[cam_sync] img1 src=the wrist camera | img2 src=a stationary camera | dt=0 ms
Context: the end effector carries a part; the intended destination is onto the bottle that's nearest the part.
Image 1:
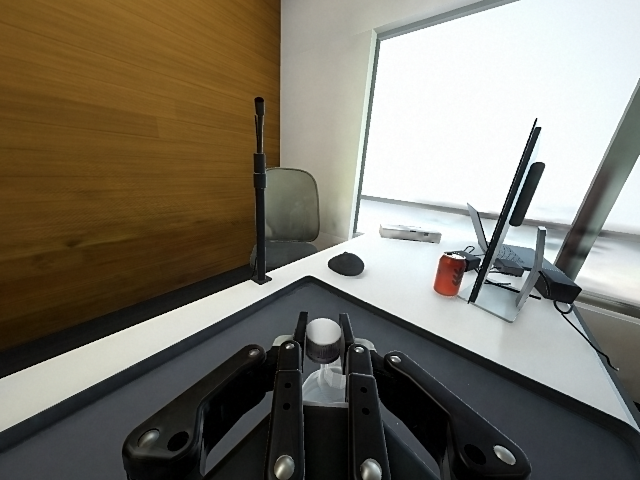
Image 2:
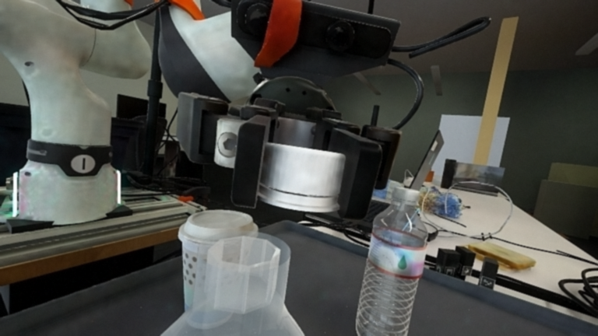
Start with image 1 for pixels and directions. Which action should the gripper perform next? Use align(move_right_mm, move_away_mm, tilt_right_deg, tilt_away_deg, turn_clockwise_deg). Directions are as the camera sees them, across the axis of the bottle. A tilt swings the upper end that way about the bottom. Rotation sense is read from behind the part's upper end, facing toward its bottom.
align(13.4, 4.3, 1, 1, 0)
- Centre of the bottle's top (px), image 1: [339, 363]
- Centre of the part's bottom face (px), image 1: [322, 348]
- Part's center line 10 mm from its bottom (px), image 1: [323, 337]
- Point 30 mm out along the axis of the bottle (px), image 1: [343, 331]
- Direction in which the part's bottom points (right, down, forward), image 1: [-0.05, 0.94, 0.34]
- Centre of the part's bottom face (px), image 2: [297, 200]
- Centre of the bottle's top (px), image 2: [245, 249]
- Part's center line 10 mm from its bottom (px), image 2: [301, 168]
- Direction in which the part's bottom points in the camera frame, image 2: [-0.15, 0.98, 0.09]
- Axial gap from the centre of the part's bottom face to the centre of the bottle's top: 16 mm
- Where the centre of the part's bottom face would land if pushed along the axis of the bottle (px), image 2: [290, 249]
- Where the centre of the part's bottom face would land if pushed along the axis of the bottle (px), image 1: [320, 365]

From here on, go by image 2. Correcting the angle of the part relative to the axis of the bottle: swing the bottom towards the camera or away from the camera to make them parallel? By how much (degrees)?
1° away
